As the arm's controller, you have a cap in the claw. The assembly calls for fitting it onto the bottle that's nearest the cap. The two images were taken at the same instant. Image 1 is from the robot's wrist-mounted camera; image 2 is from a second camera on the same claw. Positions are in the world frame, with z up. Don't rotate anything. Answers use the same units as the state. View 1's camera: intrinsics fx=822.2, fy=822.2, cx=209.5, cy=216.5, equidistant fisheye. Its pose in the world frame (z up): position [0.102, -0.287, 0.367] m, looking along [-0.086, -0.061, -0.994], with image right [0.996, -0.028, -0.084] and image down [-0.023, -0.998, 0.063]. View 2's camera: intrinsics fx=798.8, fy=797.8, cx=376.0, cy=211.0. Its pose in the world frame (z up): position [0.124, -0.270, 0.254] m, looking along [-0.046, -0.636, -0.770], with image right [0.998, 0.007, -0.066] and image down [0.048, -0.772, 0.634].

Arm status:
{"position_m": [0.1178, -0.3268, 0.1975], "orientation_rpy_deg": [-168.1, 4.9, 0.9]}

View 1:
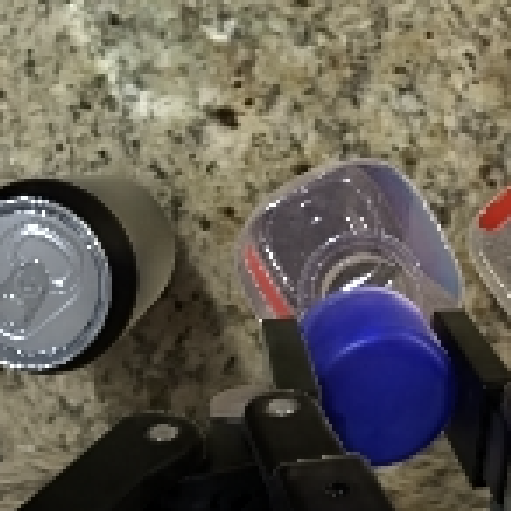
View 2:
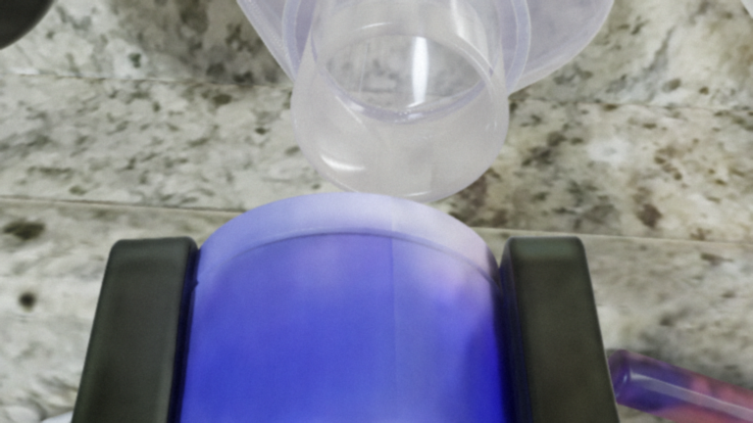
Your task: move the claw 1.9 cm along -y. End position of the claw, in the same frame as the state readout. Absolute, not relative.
[0.1178, -0.3458, 0.1975]

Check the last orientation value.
[-168.1, 4.9, 0.9]

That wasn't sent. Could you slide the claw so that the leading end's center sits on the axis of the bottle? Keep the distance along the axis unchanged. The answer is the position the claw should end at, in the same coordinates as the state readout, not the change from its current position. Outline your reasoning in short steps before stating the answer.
Now at [0.1178, -0.3268, 0.1975]
Move by [0.0042, 0.0063, 0.0000]
x: 0.1178 + 0.0042 = 0.1220
y: -0.3268 + 0.0063 = -0.3205
z: 0.1975 + 0.0000 = 0.1975
Answer: [0.1220, -0.3205, 0.1975]
